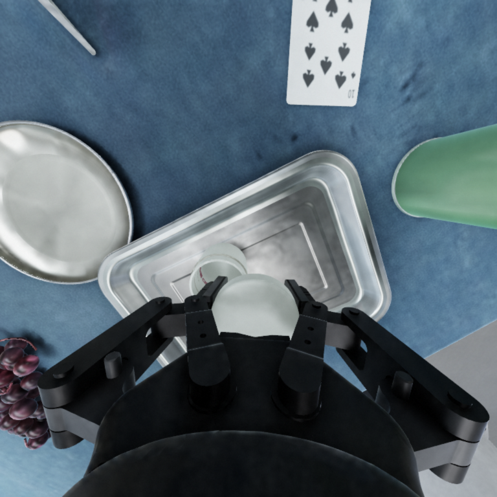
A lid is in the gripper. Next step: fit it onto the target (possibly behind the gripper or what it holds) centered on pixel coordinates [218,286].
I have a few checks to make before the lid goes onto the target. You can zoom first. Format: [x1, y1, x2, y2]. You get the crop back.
[140, 200, 360, 420]
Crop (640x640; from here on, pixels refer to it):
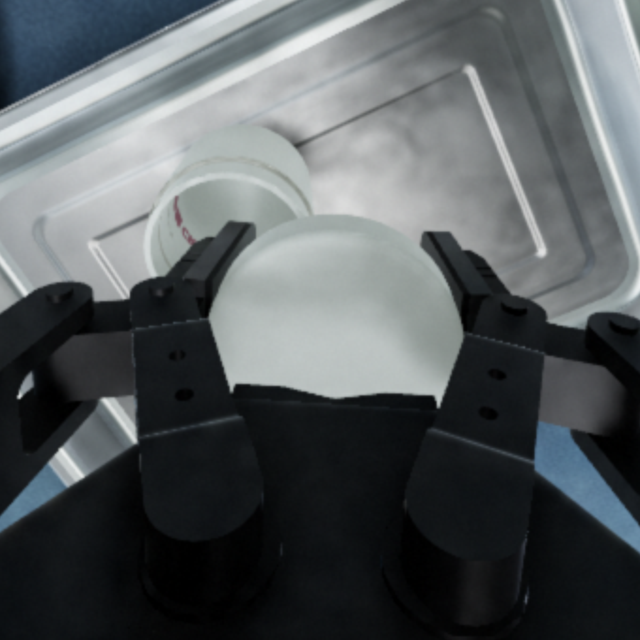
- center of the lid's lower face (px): (334, 326)
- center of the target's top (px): (228, 251)
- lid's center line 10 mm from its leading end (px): (333, 353)
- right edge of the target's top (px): (313, 256)
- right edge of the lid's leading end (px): (455, 338)
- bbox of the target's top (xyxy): [143, 172, 312, 324]
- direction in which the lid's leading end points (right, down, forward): [0.05, -0.23, 0.97]
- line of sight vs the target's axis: 29°
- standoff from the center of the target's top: 29.8 mm
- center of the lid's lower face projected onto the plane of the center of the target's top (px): (327, 259)
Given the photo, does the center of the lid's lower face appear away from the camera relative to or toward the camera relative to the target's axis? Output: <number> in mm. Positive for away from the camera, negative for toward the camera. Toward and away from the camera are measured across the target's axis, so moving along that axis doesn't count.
0.6
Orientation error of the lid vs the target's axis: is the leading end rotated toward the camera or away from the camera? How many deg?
away, 4°
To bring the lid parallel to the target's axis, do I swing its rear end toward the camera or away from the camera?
away
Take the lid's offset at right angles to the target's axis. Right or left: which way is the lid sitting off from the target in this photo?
right
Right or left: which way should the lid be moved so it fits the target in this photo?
left
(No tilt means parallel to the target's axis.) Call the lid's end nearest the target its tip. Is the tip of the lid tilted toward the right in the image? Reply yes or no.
yes
